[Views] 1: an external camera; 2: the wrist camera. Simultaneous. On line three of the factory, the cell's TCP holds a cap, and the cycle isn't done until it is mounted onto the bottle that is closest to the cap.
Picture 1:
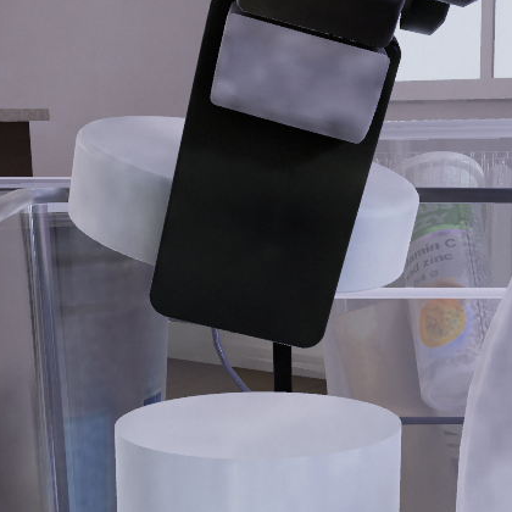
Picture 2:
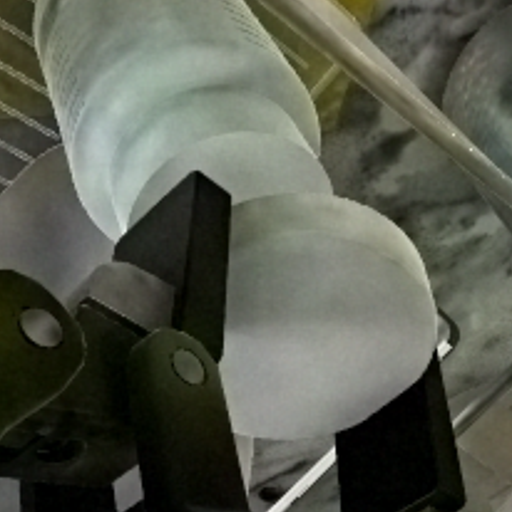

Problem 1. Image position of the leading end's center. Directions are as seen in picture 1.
(238, 236)

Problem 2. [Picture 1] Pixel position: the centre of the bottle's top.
(258, 420)

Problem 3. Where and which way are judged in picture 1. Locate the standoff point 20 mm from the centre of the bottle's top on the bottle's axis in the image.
(255, 280)

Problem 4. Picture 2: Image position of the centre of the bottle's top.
(235, 227)

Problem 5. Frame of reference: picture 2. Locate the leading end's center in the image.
(292, 304)

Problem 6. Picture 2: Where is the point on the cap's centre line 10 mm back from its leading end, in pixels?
(297, 344)

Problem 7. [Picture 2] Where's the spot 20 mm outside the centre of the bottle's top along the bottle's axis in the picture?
(267, 289)

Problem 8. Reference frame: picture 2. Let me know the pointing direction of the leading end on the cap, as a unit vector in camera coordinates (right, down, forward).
[-0.13, -0.66, 0.74]

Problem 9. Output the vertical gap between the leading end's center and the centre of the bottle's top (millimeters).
25.9 mm

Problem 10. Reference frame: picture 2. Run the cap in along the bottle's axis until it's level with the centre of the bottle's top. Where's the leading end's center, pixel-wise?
(248, 222)

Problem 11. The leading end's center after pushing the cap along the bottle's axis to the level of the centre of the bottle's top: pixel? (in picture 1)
(243, 418)

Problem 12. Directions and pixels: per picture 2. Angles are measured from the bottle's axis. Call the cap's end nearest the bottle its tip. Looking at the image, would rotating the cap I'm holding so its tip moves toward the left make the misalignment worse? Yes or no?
No

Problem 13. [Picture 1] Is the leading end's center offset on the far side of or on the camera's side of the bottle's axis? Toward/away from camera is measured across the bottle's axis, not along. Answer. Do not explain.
far side

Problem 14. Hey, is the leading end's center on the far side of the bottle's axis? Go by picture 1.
yes
